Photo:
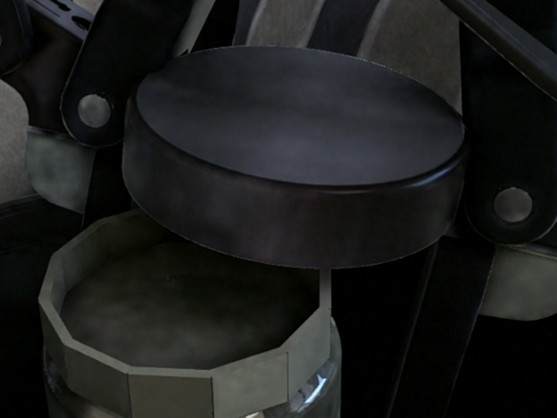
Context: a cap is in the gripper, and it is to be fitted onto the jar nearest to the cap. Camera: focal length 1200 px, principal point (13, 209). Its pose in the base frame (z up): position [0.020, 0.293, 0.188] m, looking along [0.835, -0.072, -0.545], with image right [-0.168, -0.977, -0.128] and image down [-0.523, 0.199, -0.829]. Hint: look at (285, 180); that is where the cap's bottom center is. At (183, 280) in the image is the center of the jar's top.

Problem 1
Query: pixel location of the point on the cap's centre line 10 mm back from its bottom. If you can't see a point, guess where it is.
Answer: (295, 114)
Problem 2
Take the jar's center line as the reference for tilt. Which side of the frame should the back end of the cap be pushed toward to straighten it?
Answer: Left
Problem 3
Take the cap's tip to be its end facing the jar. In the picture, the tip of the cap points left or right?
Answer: left
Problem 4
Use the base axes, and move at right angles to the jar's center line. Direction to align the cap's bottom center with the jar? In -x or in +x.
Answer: -x
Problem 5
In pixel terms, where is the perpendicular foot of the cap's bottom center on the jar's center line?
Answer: (181, 241)
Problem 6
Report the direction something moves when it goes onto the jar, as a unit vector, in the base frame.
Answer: [0.00, 0.00, -1.00]
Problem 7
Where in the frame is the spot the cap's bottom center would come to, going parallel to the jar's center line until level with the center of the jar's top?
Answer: (285, 218)
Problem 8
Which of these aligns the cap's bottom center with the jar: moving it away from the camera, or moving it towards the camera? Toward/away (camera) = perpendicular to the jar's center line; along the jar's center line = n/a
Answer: towards
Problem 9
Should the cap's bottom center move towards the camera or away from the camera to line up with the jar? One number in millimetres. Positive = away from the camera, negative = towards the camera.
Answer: -13.8
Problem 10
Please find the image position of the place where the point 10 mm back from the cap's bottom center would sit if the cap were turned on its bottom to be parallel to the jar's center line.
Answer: (284, 116)
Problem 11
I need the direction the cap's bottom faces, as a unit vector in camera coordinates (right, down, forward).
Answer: [-0.02, 0.86, 0.51]
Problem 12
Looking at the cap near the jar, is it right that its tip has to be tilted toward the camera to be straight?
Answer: No
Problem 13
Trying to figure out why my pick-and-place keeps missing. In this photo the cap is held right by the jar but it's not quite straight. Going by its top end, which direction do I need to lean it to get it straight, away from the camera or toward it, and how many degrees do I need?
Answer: Toward the camera, 4°
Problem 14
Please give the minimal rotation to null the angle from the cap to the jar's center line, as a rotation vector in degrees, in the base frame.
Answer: [-9, -1, 0]
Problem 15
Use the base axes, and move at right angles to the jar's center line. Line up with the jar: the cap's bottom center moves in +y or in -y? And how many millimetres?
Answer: 17.3 mm +y
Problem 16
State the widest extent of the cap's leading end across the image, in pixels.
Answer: 334
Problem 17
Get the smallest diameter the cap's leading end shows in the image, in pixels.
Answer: 156
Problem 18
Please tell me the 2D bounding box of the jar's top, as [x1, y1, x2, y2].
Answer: [40, 200, 332, 377]
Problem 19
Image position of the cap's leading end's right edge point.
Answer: (453, 194)
